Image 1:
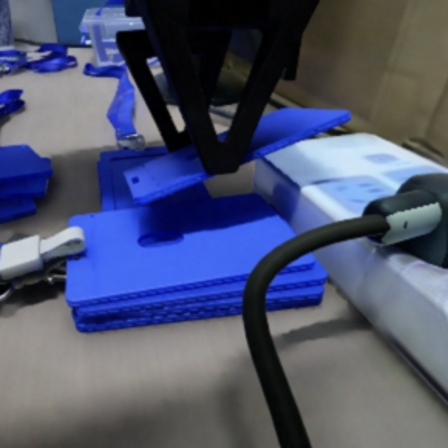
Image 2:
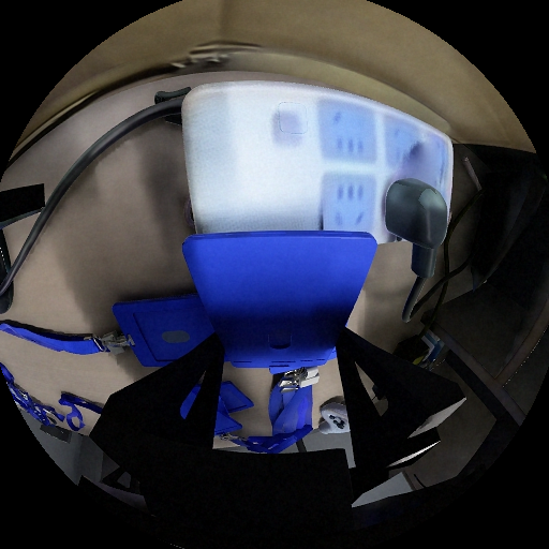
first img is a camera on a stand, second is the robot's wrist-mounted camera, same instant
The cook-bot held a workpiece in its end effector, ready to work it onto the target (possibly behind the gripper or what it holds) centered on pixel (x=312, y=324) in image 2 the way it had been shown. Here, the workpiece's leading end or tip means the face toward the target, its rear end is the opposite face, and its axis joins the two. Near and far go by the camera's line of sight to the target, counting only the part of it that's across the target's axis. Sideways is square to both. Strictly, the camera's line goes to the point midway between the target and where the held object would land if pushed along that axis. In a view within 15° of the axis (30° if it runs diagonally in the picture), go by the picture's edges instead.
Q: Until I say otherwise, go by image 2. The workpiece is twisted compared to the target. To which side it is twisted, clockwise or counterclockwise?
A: Counterclockwise
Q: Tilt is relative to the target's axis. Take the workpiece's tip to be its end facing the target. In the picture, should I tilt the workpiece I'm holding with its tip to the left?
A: Yes
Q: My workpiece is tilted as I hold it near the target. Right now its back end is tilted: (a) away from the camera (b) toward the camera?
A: a
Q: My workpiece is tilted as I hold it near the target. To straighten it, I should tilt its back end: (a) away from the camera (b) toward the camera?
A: b
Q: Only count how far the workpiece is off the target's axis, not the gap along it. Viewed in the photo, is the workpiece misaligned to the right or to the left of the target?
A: Left
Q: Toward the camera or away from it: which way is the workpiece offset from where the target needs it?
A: Toward
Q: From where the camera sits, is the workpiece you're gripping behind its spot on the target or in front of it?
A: In front
